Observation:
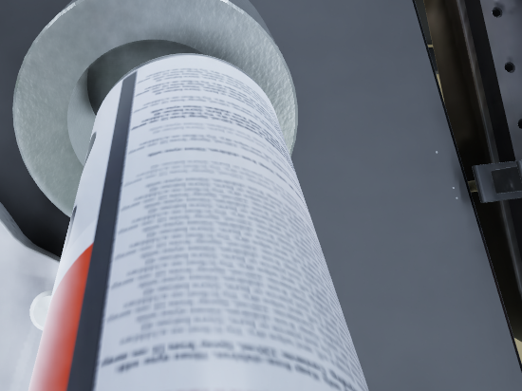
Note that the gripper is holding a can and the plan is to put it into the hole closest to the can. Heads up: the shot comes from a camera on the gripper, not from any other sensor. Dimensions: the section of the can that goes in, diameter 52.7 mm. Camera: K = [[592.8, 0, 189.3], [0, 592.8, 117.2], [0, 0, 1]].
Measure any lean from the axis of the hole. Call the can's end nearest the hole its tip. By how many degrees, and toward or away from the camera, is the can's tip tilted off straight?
6 degrees, toward the camera.

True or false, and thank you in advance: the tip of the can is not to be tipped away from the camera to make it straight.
False

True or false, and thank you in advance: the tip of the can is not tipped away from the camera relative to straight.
True

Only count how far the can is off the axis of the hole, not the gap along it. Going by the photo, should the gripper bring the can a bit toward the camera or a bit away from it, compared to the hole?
A bit away from the camera, 2.2 mm.

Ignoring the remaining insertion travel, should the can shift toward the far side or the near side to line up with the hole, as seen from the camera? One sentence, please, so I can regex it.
It should shift toward the far side.

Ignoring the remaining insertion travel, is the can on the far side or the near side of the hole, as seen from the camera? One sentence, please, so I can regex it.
It is on the near side.

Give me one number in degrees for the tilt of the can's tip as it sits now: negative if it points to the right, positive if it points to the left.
+2°

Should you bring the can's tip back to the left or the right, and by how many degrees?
The right, 2°

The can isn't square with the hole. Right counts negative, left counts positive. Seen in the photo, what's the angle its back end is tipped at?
-2°

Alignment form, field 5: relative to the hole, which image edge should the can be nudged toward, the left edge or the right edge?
Left edge
